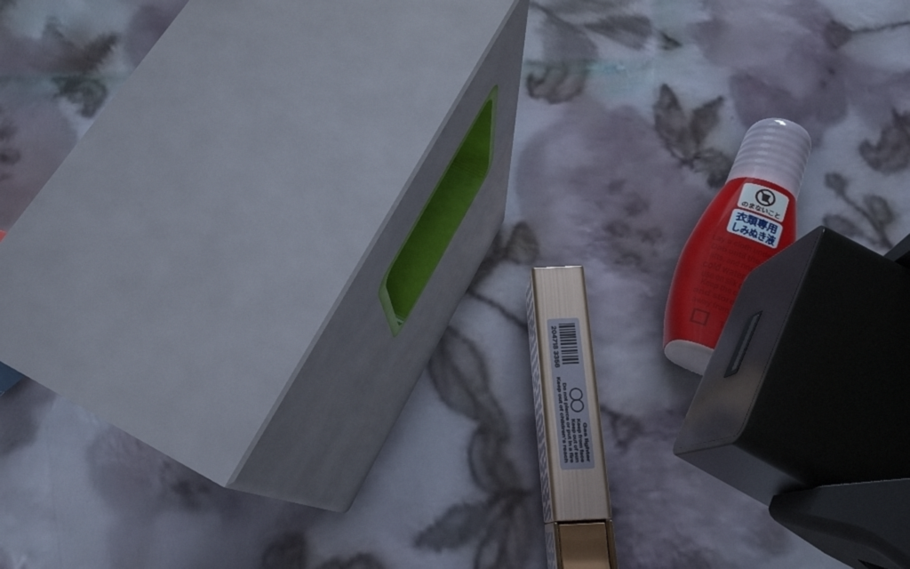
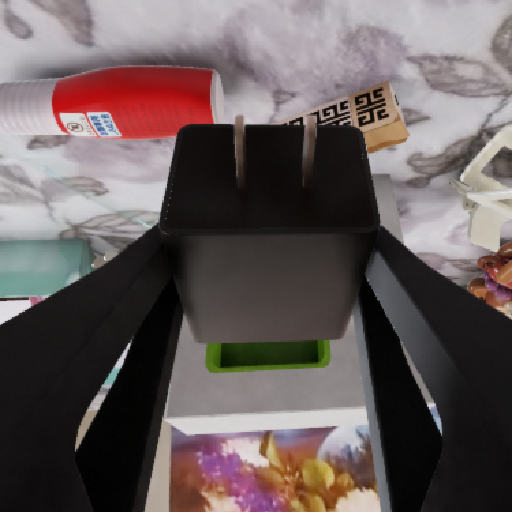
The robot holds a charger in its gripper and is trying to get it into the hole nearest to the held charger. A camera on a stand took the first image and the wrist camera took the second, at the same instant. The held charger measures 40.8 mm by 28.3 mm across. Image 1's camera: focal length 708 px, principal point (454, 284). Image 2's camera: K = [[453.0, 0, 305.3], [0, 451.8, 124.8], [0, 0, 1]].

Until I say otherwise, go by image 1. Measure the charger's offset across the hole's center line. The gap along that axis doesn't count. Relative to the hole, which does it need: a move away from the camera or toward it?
away

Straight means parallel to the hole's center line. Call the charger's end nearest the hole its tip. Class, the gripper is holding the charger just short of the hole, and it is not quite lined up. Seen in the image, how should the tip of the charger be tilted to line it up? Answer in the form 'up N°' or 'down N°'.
down 4°

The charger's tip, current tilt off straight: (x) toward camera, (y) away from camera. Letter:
x

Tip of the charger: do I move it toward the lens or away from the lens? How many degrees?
Away from the lens, 5°

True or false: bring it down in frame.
True
